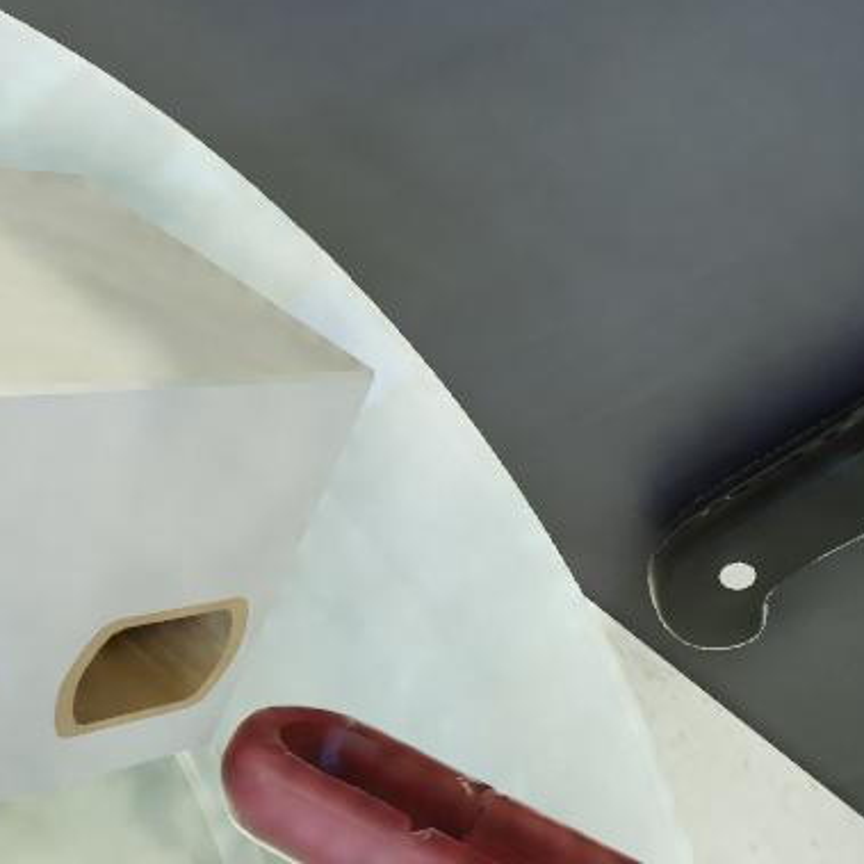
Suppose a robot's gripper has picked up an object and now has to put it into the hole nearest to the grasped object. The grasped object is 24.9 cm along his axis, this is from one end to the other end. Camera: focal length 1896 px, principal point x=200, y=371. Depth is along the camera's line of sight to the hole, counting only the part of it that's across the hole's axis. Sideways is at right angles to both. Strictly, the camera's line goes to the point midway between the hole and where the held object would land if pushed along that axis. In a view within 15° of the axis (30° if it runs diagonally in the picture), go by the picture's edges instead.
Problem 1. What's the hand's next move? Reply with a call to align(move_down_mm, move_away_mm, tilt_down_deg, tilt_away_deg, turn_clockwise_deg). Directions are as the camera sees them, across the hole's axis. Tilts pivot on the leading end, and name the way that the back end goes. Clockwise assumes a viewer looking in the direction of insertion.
align(-0.3, 0.3, 11, 0, 0)
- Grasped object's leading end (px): x=237, y=739
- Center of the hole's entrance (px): x=155, y=665
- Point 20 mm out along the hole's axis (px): x=295, y=785
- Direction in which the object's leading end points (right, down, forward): [-0.79, -0.33, 0.51]
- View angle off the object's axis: 65°
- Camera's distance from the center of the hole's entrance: 19.4 cm

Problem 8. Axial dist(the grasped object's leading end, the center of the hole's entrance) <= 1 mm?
No
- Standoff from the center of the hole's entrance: 12 mm
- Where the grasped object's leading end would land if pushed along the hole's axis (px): x=152, y=667
